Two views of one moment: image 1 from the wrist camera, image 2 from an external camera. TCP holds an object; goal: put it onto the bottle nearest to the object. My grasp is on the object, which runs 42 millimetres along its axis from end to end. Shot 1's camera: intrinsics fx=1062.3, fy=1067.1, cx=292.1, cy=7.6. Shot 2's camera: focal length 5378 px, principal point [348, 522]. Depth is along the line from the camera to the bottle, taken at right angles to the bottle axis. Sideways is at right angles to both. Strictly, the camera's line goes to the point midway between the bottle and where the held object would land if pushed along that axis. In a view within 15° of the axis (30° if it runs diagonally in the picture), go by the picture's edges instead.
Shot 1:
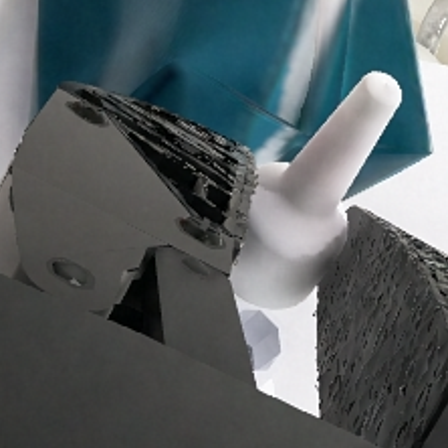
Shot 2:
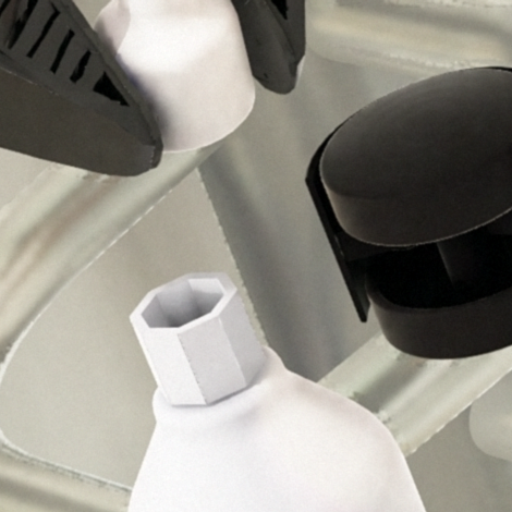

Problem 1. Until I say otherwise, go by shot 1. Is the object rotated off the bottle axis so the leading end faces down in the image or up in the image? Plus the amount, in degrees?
8 degrees down
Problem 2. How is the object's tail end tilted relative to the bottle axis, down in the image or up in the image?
Up
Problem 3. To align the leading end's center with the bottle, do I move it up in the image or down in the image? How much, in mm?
9.1 mm down
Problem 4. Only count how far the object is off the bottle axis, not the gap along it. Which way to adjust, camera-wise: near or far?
Far.
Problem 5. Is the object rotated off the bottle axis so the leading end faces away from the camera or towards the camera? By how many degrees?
9 degrees towards
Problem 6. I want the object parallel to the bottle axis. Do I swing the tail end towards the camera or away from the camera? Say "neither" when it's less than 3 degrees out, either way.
Towards
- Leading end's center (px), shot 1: [258, 261]
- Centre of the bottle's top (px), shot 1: [252, 339]
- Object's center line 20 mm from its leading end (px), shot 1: [314, 183]
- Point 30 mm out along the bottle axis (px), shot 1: [330, 274]
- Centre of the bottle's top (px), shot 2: [183, 303]
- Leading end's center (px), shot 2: [181, 110]
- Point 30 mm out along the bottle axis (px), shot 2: [102, 109]
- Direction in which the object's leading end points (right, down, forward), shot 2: [0.15, 0.75, 0.64]
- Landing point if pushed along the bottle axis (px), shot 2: [243, 261]
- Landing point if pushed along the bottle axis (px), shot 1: [203, 313]
